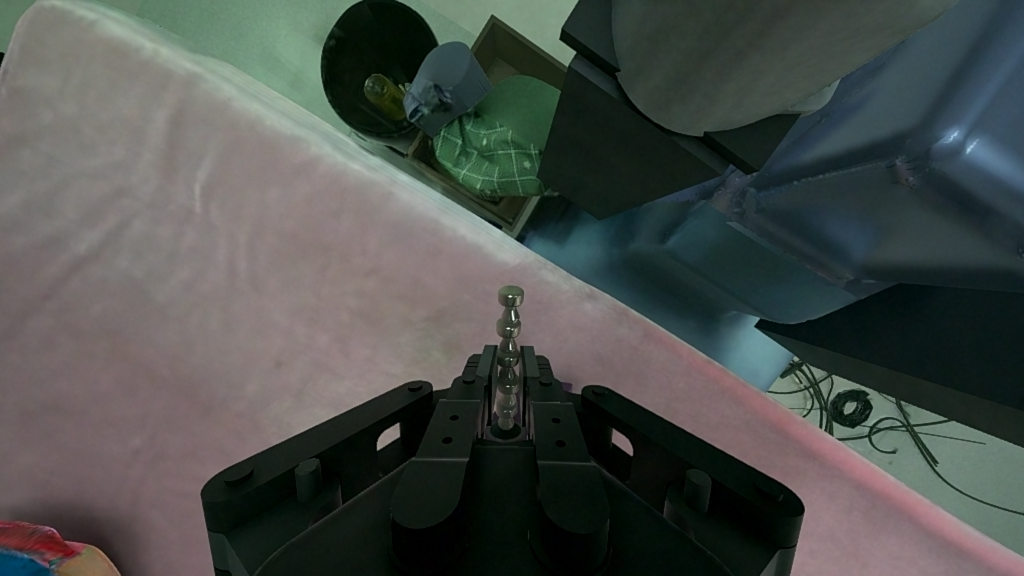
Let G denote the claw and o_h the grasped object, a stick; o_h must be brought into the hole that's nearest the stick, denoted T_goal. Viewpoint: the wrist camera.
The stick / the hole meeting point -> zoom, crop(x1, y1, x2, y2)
crop(430, 350, 560, 480)
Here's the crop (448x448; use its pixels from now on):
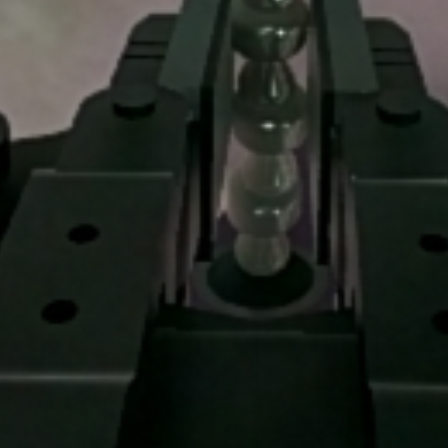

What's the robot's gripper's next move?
Tilt the stick's tail end 17° to the far side, pivoting on its leading end. Then guide it straight in.
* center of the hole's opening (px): (260, 275)
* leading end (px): (262, 258)
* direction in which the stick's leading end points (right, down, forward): [-0.02, 0.92, 0.40]
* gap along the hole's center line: 3 mm
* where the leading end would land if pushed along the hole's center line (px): (261, 276)
